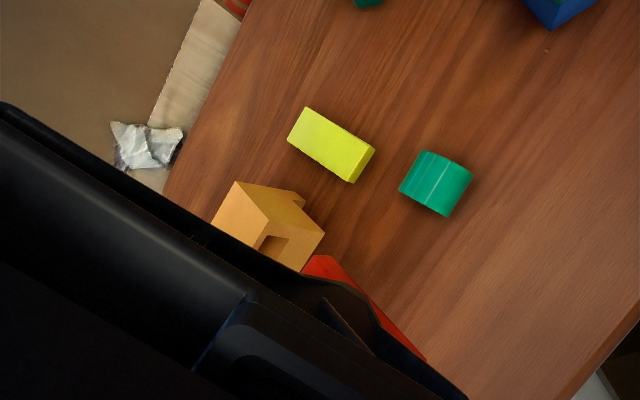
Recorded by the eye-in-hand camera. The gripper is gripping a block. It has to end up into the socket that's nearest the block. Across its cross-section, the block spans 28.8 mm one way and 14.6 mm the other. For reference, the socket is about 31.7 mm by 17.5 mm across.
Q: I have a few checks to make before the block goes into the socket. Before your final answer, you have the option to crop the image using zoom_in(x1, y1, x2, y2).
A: zoom_in(170, 130, 350, 310)
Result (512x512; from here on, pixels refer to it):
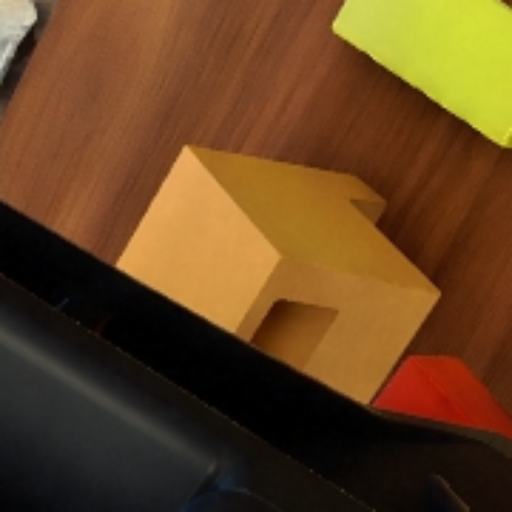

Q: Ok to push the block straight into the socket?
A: Not yet. Tilt the block's rear end 6° toward the camera, pivoting on its leading end. Move the block 11.2 mm left and 8.6 mm away from the camera. Then slide it straight in.

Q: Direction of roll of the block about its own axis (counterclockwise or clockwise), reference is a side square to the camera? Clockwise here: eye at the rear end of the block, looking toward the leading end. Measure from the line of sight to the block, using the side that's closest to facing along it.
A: counterclockwise
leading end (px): [386, 416]
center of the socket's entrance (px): [269, 368]
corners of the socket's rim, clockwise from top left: [276, 297], [341, 309], [262, 432], [193, 430]
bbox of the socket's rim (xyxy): [193, 297, 341, 432]
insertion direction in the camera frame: [-0.58, -0.52, 0.63]
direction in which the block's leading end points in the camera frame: [-0.60, -0.58, 0.55]
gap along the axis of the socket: 30.3 mm
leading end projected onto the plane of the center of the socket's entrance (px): [298, 310]
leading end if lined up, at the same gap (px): [350, 479]
